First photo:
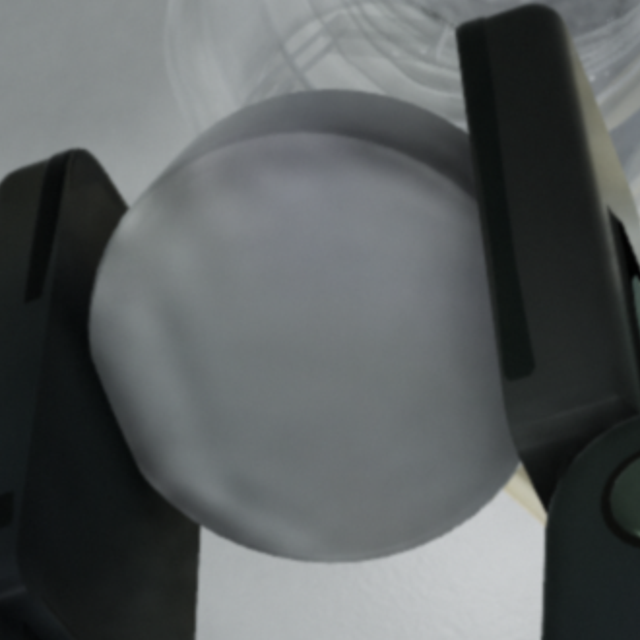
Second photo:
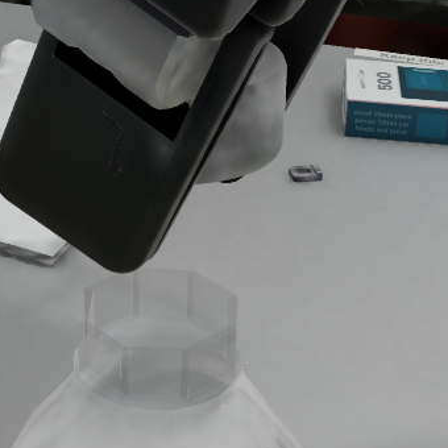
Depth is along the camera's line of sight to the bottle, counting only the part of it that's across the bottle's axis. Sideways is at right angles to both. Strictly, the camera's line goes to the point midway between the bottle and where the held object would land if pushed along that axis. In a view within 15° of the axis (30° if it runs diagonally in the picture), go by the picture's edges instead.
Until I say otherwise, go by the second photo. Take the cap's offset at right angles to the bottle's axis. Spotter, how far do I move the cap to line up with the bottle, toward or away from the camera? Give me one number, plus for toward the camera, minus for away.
+1.1 mm

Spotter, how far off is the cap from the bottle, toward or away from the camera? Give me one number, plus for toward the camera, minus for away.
-1.1 mm

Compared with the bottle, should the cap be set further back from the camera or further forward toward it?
Further forward

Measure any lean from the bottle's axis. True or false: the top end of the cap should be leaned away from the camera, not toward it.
False

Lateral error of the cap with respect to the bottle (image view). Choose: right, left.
Right
